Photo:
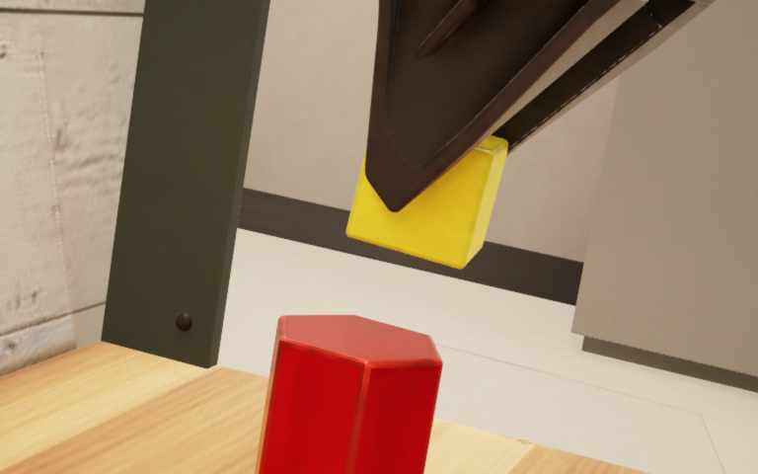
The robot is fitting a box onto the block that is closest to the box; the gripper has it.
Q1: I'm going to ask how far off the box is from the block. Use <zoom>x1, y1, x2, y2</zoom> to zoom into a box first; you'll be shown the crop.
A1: <zoom>170, 0, 610, 440</zoom>
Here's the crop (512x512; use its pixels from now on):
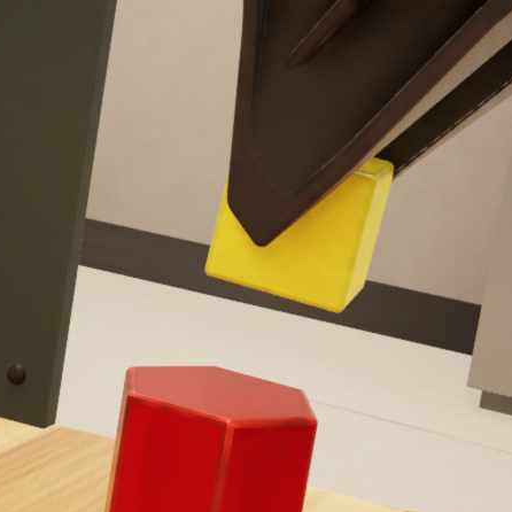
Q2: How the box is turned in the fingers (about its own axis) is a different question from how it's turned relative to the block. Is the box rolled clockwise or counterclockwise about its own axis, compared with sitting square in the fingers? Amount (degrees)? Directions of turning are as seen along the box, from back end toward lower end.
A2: 12 degrees counterclockwise
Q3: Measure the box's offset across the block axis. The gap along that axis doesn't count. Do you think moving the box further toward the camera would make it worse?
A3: No
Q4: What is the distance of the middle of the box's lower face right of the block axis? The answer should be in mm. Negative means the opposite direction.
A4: 9.5
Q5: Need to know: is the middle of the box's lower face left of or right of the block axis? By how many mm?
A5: 9.5 mm right
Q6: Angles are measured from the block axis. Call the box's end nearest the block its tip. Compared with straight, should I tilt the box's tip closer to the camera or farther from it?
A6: Closer to the camera.
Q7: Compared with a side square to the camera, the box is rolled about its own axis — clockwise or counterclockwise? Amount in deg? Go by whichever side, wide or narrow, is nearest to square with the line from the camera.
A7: 9 degrees clockwise
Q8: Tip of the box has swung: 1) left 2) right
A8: 1
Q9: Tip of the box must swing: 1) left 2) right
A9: 2
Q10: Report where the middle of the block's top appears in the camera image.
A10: x=220, y=390
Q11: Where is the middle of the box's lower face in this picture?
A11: x=285, y=283
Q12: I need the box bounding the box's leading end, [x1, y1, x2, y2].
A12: [202, 253, 362, 315]
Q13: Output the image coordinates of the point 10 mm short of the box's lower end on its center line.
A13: x=296, y=237
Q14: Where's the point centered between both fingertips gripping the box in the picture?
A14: x=270, y=219
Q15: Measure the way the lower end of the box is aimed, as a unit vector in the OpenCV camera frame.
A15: [-0.24, 0.95, 0.21]
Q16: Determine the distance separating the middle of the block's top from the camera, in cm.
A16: 34.6 cm
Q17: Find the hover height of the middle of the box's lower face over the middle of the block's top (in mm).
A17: 19.0
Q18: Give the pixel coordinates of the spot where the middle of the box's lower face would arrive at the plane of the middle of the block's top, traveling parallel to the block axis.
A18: x=270, y=370
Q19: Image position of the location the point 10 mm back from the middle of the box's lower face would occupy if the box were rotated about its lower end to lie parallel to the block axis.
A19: x=292, y=236
